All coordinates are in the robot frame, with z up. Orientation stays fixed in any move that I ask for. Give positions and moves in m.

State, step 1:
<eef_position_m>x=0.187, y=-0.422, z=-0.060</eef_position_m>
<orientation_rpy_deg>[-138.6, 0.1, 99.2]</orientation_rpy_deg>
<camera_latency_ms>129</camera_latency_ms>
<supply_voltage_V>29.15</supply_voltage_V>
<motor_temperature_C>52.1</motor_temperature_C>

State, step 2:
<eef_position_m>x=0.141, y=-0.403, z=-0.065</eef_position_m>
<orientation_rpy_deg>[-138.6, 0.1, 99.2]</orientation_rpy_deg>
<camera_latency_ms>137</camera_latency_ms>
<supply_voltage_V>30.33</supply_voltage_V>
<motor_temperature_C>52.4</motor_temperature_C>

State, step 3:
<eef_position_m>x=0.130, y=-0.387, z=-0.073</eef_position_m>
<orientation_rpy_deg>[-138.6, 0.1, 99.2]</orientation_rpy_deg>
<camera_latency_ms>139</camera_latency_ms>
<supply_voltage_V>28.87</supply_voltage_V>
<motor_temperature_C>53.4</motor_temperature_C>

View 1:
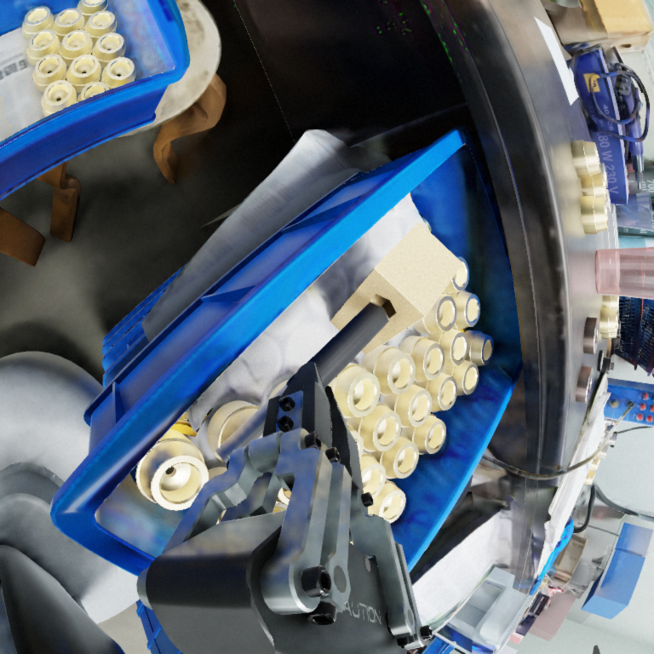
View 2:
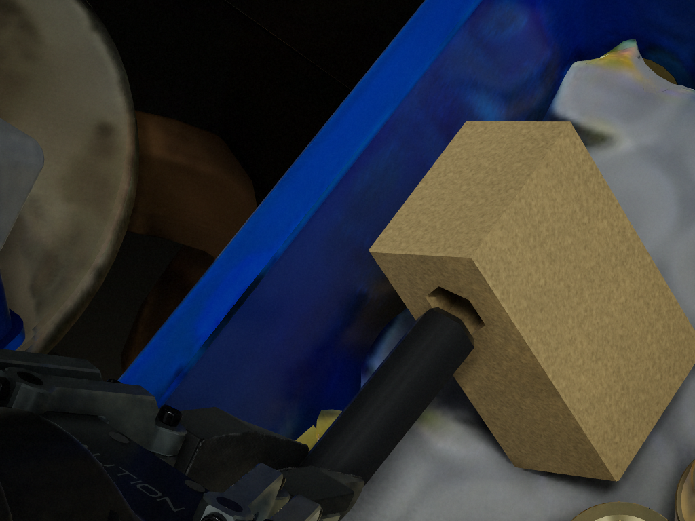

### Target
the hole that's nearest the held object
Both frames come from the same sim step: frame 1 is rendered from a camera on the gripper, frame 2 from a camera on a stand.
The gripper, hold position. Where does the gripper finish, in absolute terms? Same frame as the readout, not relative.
x=0.130, y=-0.387, z=-0.073

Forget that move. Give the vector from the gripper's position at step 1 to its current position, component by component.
x=-0.057, y=0.035, z=-0.013
